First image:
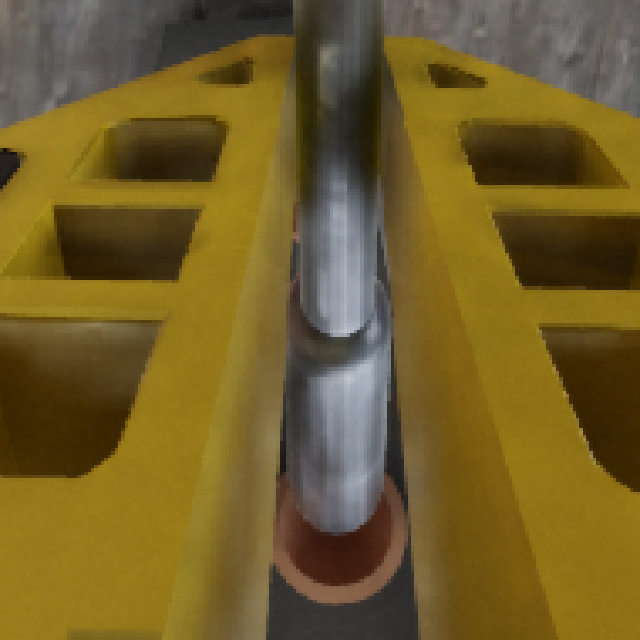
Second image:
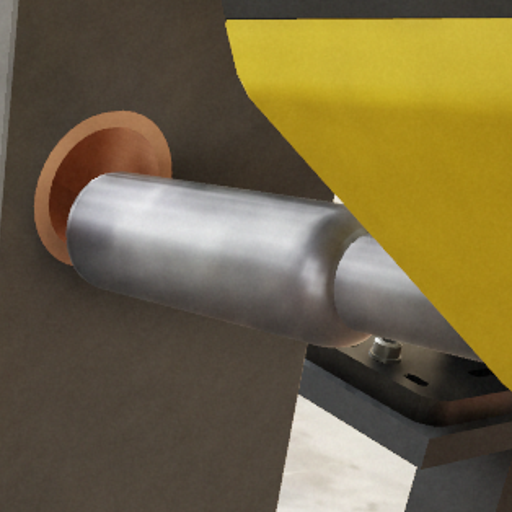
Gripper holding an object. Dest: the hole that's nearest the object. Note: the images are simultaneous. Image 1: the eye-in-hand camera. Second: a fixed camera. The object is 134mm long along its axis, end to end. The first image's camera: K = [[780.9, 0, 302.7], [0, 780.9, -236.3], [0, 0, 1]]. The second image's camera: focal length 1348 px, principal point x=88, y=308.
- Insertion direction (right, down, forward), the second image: [-0.58, -0.38, 0.73]
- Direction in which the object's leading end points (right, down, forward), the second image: [-0.61, -0.17, 0.77]
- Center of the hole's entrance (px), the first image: x=336, y=520
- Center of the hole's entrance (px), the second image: x=105, y=190
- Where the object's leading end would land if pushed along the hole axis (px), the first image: x=336, y=488
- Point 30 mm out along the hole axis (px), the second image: x=279, y=284
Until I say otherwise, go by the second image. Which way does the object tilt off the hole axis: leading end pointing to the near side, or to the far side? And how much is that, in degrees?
Far side, 5 degrees
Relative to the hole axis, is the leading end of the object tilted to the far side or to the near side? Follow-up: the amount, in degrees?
Far side, 5 degrees
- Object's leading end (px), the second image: x=109, y=229
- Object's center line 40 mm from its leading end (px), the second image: x=375, y=281
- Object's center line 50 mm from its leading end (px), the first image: x=330, y=241
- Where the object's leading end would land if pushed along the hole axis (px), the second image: x=98, y=223
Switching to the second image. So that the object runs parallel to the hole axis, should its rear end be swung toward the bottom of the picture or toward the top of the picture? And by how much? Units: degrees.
Down, 12 degrees
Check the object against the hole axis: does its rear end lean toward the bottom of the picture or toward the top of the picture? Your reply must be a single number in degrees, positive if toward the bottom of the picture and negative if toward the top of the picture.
-12
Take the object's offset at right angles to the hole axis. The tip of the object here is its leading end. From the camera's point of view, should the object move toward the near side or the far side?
Toward the near side.
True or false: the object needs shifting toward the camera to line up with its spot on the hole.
True
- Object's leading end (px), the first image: x=335, y=475
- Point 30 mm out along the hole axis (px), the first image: x=335, y=338
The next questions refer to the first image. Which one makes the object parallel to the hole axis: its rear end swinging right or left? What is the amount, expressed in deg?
Right, 1 degree
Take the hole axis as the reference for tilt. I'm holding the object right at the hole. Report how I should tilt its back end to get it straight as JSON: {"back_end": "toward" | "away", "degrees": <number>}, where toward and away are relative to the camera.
{"back_end": "away", "degrees": 13}
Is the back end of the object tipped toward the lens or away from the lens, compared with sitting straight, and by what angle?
Toward the lens, 13°
